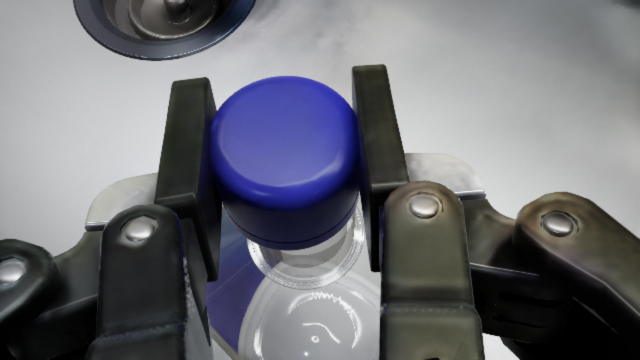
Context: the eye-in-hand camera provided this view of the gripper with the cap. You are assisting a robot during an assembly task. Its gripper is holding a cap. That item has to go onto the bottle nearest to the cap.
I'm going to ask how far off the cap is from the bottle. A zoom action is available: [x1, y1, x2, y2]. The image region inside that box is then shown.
[170, 110, 410, 350]
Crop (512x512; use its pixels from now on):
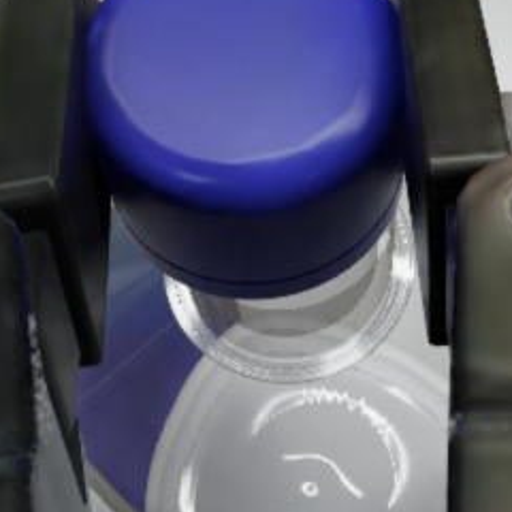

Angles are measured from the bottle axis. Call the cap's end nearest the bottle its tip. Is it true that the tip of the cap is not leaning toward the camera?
No

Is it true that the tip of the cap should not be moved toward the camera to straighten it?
Yes

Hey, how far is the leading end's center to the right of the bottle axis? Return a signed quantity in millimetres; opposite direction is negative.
-1.7

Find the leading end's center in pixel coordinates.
(257, 165)

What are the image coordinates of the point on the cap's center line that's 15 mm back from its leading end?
(246, 88)

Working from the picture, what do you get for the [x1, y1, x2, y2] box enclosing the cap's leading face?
[111, 42, 404, 301]

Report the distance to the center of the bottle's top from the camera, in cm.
15.2 cm

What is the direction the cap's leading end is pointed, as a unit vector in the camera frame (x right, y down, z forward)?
[0.03, 0.49, 0.87]

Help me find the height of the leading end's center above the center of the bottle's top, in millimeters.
8.9 mm

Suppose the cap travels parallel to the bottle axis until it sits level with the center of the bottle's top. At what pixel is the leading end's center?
(263, 197)
